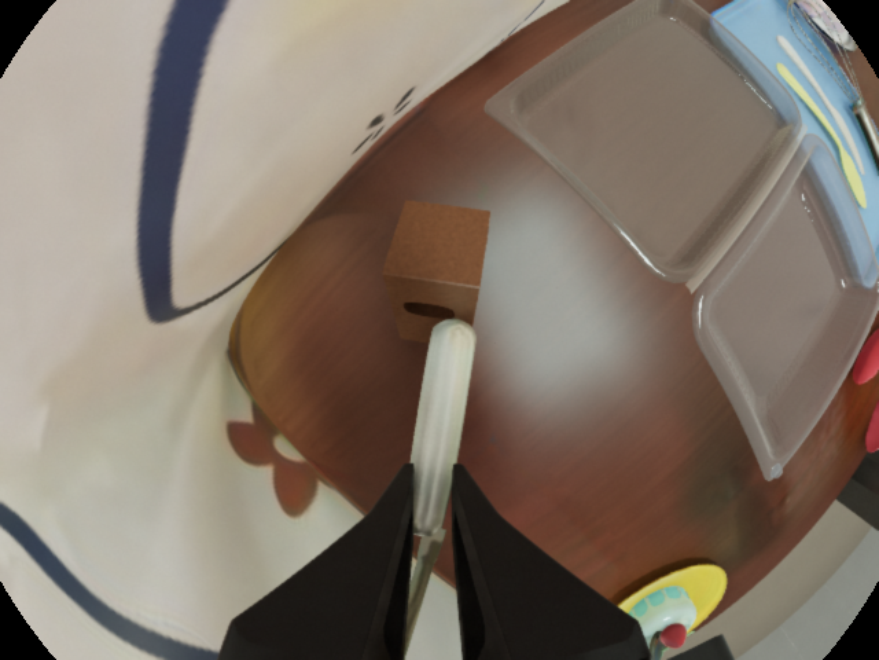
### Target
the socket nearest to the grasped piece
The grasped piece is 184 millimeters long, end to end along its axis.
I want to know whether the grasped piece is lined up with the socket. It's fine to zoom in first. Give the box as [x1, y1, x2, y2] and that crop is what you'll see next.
[320, 250, 560, 490]
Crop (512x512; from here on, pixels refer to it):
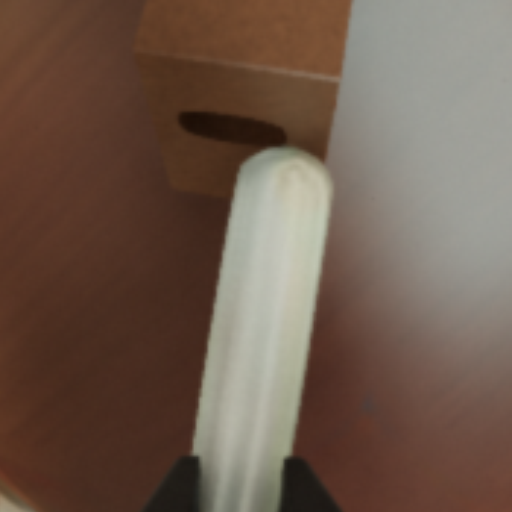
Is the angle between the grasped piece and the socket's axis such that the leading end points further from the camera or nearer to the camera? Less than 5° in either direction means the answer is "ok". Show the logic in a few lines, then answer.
If it were straight, the grasped piece would be seen about 65° from end-on
It's seen about 54° from end-on
Its rear end leans 65 - 54 = 11° nearer to the camera, so its leading end points further from the camera
So: Further
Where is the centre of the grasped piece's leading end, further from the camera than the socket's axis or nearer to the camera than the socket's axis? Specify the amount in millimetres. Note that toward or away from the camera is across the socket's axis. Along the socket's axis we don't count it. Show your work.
Leading end at (290, 151), socket at (232, 129)
Gap along the axis ≈ 1.3 mm
Pushed straight in, it lands at (291, 145)
Its miss has a component of 4.4 px further from the camera
Scale that way ≈ 2.36 px/mm
Offset = 4.4 / 2.36 = 1.9 mm
So: 1.9 mm further
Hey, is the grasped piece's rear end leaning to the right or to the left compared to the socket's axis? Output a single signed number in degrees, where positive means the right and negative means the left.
0
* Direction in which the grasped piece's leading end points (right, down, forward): [0.16, -0.81, 0.57]
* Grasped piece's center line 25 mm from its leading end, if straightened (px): (267, 280)
